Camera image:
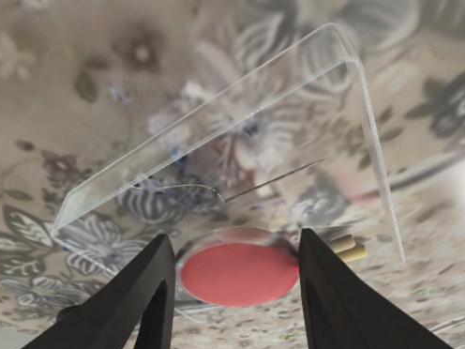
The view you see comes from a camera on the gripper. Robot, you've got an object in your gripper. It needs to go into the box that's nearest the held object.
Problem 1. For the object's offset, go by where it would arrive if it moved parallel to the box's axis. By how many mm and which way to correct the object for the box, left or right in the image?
1.3 mm right
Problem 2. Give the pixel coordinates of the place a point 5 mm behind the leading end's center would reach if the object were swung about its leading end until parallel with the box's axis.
(237, 277)
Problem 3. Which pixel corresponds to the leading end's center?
(237, 266)
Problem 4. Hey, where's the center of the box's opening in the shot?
(240, 250)
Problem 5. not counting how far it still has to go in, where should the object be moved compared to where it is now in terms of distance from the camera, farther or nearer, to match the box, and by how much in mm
nearer, 7.2 mm
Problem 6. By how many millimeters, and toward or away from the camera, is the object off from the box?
7.2 mm away from the camera.
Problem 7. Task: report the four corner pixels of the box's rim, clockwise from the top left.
(48, 235), (355, 54), (403, 264), (198, 322)
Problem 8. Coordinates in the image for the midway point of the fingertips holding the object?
(235, 244)
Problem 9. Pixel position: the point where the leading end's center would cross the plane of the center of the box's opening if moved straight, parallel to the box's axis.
(237, 262)
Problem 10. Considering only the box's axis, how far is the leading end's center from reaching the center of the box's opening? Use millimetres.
2.1 mm
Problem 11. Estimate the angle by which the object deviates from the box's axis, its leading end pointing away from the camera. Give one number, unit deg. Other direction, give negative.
-1
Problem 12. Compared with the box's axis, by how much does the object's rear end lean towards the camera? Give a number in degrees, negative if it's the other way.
-1
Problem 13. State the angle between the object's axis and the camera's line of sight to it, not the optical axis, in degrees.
55°
